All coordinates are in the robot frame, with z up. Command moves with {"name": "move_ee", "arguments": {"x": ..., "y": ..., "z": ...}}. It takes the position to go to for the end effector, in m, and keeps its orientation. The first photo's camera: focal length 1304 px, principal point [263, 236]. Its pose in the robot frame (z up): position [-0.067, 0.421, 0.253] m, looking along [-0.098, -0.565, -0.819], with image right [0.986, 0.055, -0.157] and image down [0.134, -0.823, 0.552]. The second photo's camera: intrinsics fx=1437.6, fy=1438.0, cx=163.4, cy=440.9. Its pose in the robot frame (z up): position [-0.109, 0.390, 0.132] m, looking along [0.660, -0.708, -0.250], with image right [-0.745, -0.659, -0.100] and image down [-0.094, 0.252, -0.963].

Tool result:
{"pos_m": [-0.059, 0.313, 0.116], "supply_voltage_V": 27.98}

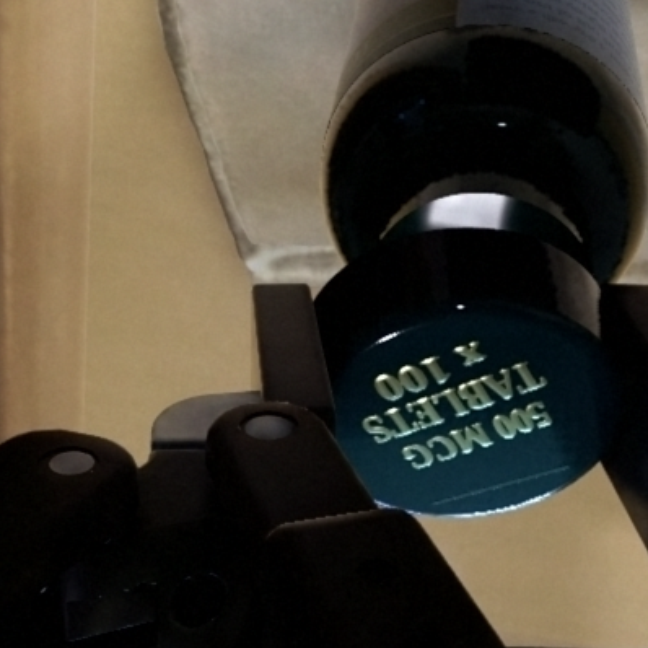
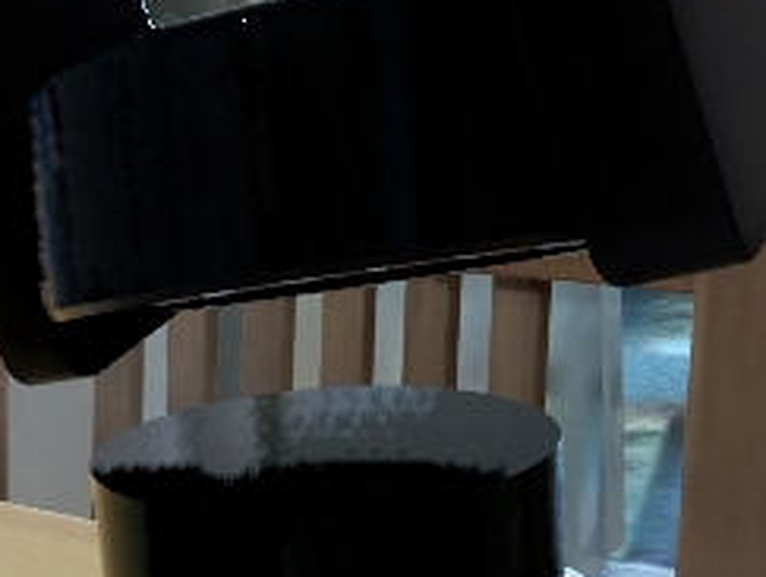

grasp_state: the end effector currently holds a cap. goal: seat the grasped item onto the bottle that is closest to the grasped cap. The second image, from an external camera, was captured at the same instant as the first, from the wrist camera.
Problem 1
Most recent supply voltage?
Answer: 27.98 V

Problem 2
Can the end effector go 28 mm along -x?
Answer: {"name": "move_ee", "arguments": {"x": -0.087, "y": 0.313, "z": 0.116}}
